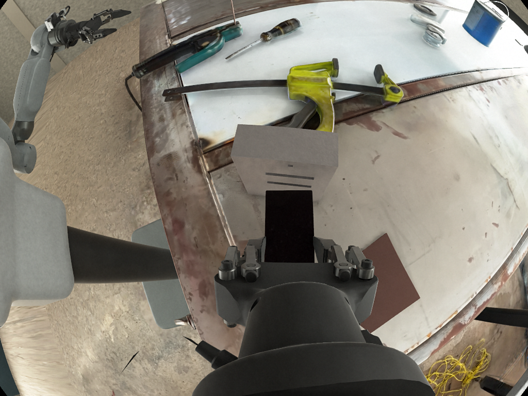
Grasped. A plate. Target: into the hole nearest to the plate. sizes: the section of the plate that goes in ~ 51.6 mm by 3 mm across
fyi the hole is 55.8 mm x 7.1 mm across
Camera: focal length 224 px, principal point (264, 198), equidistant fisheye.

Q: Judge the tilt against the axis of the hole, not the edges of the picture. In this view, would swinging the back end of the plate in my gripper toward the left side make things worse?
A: No
